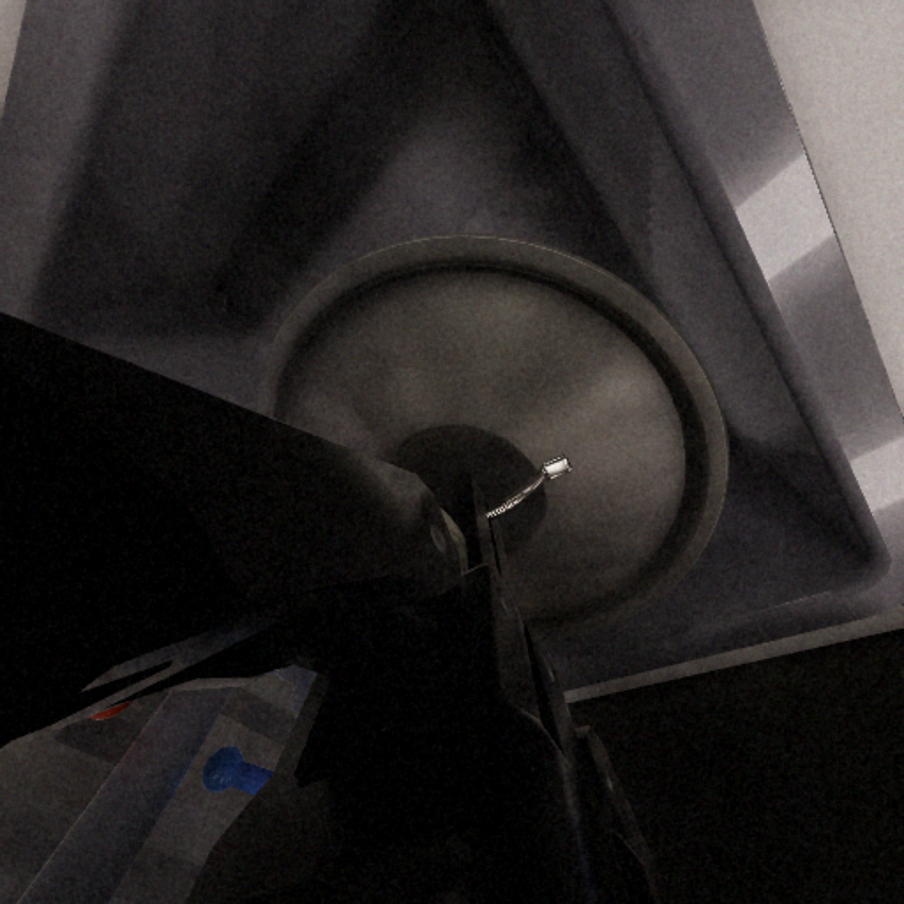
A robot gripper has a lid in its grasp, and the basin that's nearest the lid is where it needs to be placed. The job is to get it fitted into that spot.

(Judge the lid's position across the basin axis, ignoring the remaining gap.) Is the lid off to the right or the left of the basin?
It's off to the right.
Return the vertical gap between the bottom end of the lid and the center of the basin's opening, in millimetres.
6.8 mm
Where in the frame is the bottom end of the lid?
(467, 479)
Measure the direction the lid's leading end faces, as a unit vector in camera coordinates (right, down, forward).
[0.24, -0.49, 0.84]
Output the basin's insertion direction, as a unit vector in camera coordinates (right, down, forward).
[0.14, -0.54, 0.83]
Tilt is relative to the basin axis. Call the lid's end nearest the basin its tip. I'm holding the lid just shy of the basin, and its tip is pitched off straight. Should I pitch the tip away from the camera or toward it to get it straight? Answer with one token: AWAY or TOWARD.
TOWARD
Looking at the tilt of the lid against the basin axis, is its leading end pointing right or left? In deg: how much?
Right, 6 degrees
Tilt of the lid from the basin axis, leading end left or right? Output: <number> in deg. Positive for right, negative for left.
6
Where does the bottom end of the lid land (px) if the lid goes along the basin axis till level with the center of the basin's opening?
(469, 466)
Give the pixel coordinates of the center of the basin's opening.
(462, 463)
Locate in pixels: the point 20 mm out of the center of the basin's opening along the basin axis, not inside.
(453, 506)
